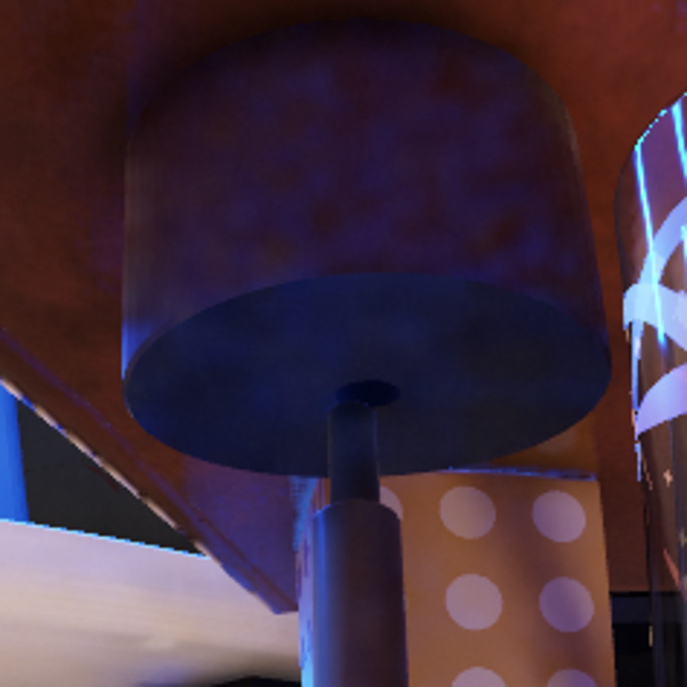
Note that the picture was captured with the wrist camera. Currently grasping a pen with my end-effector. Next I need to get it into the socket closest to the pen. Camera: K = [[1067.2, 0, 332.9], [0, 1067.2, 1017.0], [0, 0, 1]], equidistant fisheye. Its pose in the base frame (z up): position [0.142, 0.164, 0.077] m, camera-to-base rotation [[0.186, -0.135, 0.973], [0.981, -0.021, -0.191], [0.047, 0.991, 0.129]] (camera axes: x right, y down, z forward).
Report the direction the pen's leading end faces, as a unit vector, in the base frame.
[0.25, -0.02, -0.97]
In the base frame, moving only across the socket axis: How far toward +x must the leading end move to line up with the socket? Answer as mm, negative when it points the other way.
-2.3
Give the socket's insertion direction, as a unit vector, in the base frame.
[0.00, 0.00, -1.00]
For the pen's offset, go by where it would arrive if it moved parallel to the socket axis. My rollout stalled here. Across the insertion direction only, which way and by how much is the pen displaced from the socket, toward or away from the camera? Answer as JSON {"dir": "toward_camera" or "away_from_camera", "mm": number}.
{"dir": "away_from_camera", "mm": 2.6}
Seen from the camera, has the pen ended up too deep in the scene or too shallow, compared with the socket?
Too deep
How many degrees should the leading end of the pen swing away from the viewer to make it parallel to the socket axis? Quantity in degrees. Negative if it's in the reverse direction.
-14
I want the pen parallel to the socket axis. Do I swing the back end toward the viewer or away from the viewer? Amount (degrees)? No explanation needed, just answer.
14 deg away
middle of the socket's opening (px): (368, 394)
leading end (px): (351, 412)
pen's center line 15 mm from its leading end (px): (355, 528)
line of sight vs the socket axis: 64 deg
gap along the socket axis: 0.9 mm
